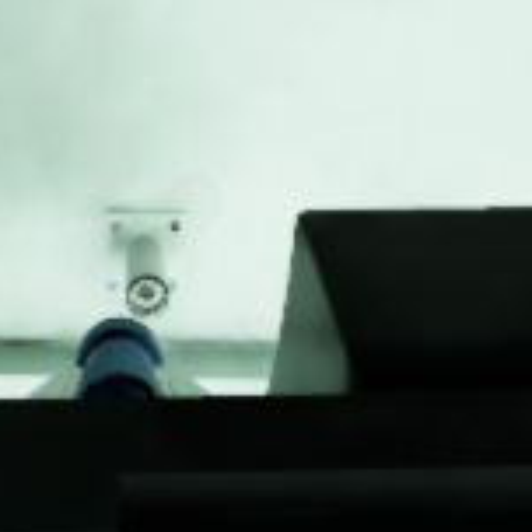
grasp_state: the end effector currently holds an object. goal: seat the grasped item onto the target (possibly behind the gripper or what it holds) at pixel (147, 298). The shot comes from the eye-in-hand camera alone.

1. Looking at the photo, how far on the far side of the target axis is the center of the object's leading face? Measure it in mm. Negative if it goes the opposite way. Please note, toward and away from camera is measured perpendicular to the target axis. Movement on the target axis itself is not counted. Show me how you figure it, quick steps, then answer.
Leading end at (119, 360), target at (147, 298)
Gap along the axis ≈ 21.4 mm
Pushed straight on, it lands at (116, 283)
Its miss has a component of 17.5 px to the near side
Scale that way ≈ 5.26 px/mm
Offset = 17.5 / 5.26 = 3.3 mm
Final answer: -3.3
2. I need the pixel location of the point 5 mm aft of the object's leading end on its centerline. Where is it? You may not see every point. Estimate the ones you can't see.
(119, 378)
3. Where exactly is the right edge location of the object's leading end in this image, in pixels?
(162, 356)
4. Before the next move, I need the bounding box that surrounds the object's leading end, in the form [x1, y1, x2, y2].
[76, 314, 162, 405]
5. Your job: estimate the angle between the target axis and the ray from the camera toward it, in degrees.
31°
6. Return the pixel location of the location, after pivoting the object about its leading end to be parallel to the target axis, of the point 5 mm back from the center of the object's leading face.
(120, 381)
